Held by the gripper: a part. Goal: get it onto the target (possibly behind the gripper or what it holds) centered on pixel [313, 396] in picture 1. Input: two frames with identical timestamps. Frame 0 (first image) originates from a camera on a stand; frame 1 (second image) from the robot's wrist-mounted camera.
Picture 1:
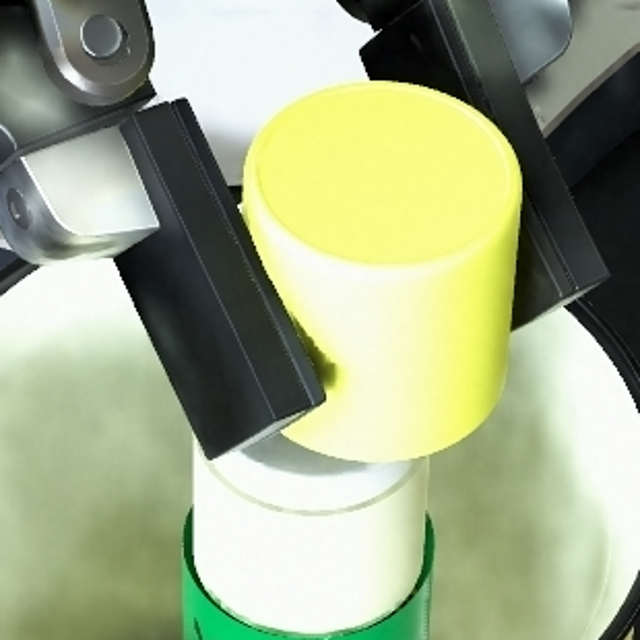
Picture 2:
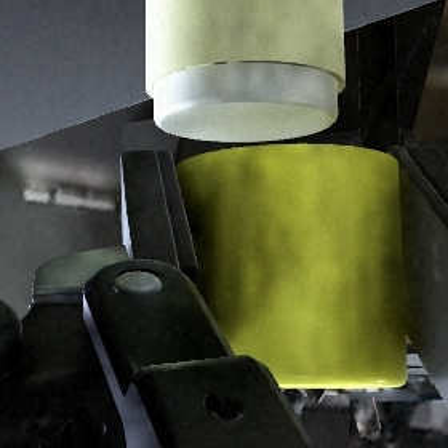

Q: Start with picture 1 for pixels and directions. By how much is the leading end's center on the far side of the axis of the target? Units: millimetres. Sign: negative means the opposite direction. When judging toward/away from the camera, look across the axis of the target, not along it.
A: 0.8

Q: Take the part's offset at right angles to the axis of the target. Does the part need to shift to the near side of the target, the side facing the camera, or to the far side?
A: near

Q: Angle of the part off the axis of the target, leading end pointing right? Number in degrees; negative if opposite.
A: -1

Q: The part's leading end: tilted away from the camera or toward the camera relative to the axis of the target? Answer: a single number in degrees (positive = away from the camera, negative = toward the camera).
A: 0
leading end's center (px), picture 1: (372,361)
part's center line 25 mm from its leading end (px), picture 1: (381,203)
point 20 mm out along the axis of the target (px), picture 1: (315,273)
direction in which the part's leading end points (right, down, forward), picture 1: [-0.07, 0.68, 0.73]
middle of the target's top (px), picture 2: (244,124)
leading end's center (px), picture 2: (284,166)
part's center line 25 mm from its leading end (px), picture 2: (290,350)
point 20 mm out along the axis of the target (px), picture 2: (246,270)
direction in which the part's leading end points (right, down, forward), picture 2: [0.01, -0.98, 0.20]
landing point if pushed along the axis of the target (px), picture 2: (283,130)
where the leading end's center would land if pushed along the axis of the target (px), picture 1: (371,392)

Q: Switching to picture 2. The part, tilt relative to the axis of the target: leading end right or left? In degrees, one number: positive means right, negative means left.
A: -1
